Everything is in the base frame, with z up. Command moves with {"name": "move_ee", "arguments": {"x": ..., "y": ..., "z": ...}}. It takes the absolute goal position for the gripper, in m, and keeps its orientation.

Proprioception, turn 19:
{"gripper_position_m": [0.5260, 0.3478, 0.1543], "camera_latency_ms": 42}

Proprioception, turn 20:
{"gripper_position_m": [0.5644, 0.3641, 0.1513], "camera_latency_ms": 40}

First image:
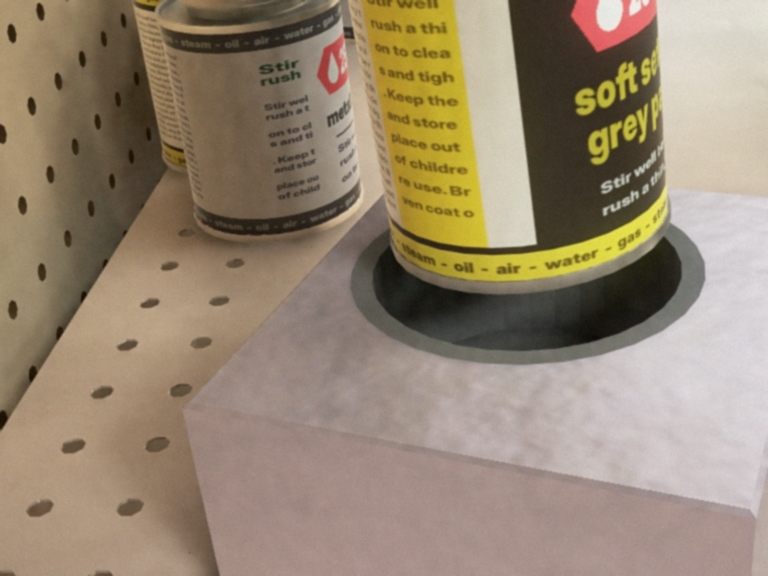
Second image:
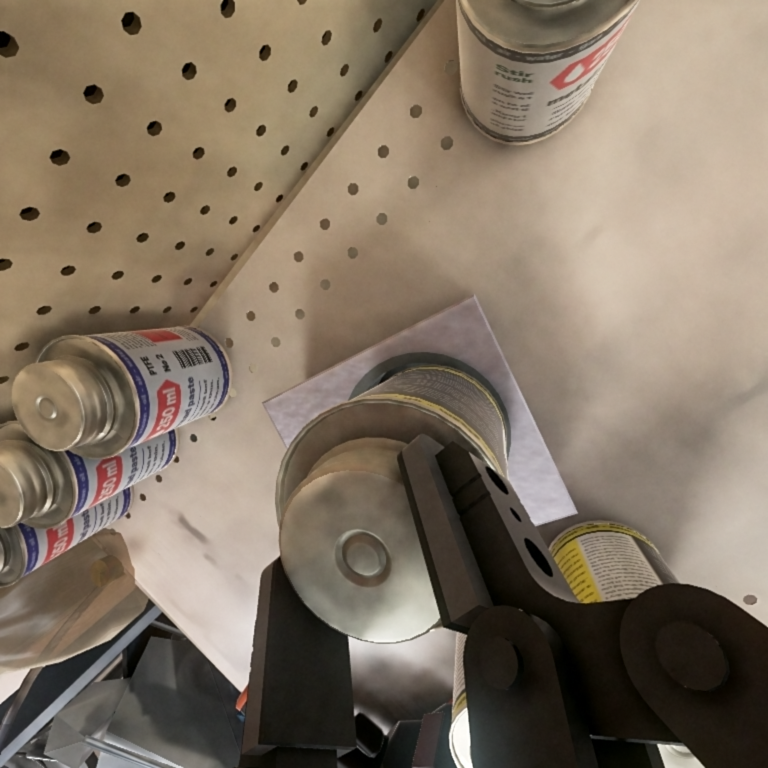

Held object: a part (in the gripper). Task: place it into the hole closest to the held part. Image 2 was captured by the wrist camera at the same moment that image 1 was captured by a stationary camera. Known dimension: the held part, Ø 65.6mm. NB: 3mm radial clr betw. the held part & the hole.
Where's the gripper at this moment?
[0.5644, 0.3641, 0.1513]

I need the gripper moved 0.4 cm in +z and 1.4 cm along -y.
{"name": "move_ee", "arguments": {"x": 0.5644, "y": 0.3501, "z": 0.1553}}

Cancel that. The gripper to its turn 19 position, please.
{"name": "move_ee", "arguments": {"x": 0.5260, "y": 0.3478, "z": 0.1543}}
